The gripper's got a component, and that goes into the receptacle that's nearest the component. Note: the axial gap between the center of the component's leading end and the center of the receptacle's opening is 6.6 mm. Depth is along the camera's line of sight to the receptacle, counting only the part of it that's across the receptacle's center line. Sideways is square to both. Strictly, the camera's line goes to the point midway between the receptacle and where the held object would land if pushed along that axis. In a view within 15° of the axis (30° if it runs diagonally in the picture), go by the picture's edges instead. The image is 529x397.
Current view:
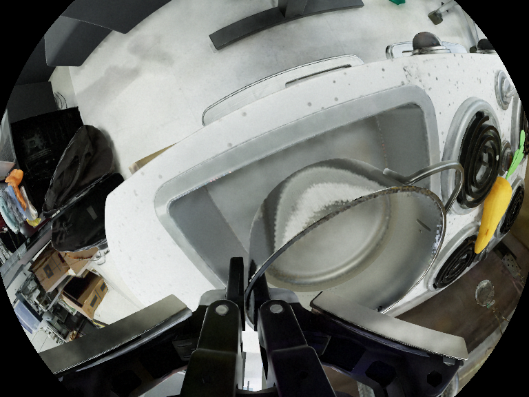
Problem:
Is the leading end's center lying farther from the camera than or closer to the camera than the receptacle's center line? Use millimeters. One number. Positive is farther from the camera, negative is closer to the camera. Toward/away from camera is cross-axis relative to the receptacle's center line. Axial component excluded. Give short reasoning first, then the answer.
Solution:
Leading end at (325, 230), receptacle at (325, 235)
Gap along the axis ≈ 6.6 mm
Pushed straight in, it lands at (323, 225)
Its miss has a component of 9.5 px closer to the camera
Scale that way ≈ 0.93 px/mm
Offset = 9.5 / 0.93 = 10.2 mm
Final answer: -10.2
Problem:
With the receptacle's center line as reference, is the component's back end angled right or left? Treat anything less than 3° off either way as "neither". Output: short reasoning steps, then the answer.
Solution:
Leading end at (325, 230)
50 mm back along its center line: (353, 279)
If it were straight, that would be at (344, 280)
The difference has a component of 8.1 px right
At about 1.71 px/mm, that's 8.1 / 1.71 = 4.7 mm
Its back end leans asin(4.7 / 50) = 5° that way, so its leading end points left
Final answer: right
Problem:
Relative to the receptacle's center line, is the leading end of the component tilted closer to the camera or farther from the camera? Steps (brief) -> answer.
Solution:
Leading end at (325, 230)
50 mm back along its center line: (353, 279)
If it were straight, that would be at (344, 280)
The difference has a component of 3.2 px farther from the camera
At about 0.92 px/mm, that's 3.2 / 0.92 = 3.5 mm
Its back end leans asin(3.5 / 50) = 4° that way, so its leading end points closer to the camera
Final answer: closer
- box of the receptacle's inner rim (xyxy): [161, 100, 425, 309]
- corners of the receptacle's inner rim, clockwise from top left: (161, 206), (421, 100), (425, 245), (248, 309)
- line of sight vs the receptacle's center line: 41°
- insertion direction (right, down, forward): [0.02, -0.45, 0.89]
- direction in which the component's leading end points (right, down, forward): [-0.10, -0.46, 0.88]
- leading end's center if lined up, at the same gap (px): (326, 239)
